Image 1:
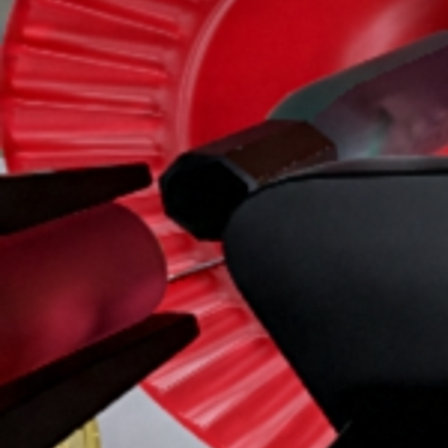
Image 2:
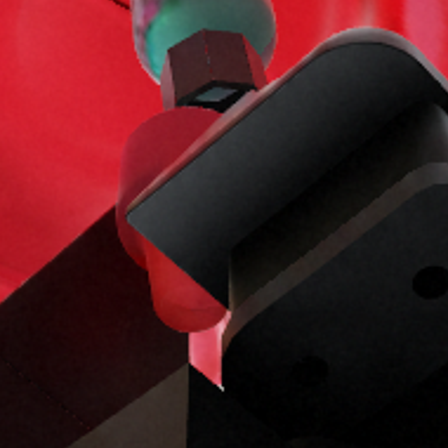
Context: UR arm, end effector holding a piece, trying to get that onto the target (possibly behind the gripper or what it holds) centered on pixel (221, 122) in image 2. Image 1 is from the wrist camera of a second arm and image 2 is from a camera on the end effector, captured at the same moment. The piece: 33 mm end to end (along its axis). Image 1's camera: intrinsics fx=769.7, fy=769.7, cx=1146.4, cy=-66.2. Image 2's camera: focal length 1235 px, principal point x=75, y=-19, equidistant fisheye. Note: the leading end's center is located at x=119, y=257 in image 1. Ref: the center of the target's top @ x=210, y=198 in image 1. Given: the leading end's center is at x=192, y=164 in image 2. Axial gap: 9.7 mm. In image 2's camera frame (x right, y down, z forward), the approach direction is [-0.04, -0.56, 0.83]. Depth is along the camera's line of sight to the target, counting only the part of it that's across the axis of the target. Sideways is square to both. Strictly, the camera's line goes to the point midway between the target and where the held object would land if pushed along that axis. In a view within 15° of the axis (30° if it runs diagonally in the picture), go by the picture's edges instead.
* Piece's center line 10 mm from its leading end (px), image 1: x=15, y=297
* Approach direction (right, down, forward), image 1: [-0.02, -0.19, 0.98]
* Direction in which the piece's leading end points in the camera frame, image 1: [0.18, -0.15, 0.97]
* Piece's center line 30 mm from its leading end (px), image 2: x=197, y=288
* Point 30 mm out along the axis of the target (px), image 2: x=249, y=264
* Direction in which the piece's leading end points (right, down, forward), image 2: [0.06, -0.40, 0.91]
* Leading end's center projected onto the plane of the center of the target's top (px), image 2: x=185, y=122
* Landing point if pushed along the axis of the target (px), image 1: x=194, y=222
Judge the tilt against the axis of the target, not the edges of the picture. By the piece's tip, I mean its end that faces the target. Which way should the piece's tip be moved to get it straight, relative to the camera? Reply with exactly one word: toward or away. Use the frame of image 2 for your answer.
toward
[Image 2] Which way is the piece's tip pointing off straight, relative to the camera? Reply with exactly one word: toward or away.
away
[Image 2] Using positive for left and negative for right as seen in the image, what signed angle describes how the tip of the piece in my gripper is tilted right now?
-3°
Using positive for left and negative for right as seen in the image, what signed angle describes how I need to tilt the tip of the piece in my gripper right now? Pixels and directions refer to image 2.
3°
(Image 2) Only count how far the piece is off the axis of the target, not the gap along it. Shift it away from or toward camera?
Away
